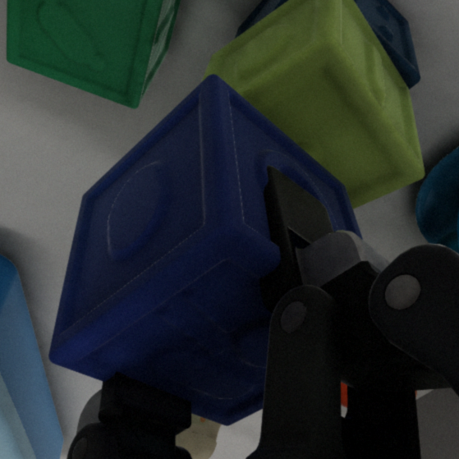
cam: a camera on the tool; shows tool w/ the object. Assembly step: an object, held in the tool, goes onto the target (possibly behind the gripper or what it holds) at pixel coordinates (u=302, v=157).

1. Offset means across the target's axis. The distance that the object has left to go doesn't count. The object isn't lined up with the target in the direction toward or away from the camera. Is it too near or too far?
Too far
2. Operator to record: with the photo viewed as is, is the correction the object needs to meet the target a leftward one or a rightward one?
Rightward
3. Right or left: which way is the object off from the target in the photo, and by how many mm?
Left, 24 mm
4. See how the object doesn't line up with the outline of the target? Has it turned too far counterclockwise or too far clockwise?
counterclockwise
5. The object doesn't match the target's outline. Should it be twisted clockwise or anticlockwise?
clockwise
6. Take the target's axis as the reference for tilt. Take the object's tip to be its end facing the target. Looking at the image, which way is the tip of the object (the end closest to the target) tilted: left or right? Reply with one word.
left
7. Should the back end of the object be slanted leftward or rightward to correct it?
It should be slanted leftward.
